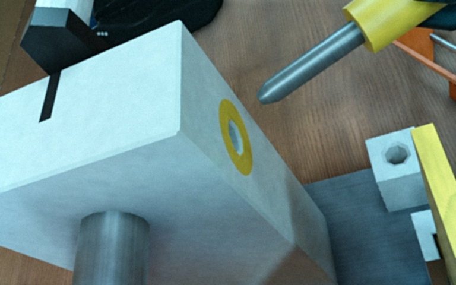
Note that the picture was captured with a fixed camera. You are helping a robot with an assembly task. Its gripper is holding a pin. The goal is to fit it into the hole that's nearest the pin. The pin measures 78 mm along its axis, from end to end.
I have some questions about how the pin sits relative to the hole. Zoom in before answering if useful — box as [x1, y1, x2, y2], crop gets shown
[220, 20, 390, 190]
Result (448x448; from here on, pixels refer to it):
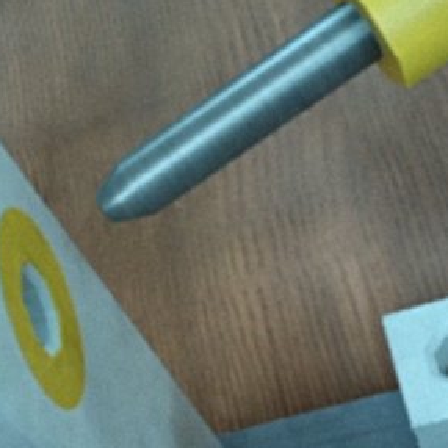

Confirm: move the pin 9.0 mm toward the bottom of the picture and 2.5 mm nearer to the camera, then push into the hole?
No. Swing the pin's back end 16° toward the bottom of the picture and 6° nearer to the camera, pivoting on its leading end. Then make that move, and guide it straight in.
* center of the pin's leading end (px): x=102, y=210
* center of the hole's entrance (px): x=42, y=308
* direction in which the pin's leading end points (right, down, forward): [-0.80, 0.55, 0.22]
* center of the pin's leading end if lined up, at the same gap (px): x=121, y=283
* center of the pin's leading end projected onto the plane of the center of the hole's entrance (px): x=26, y=237
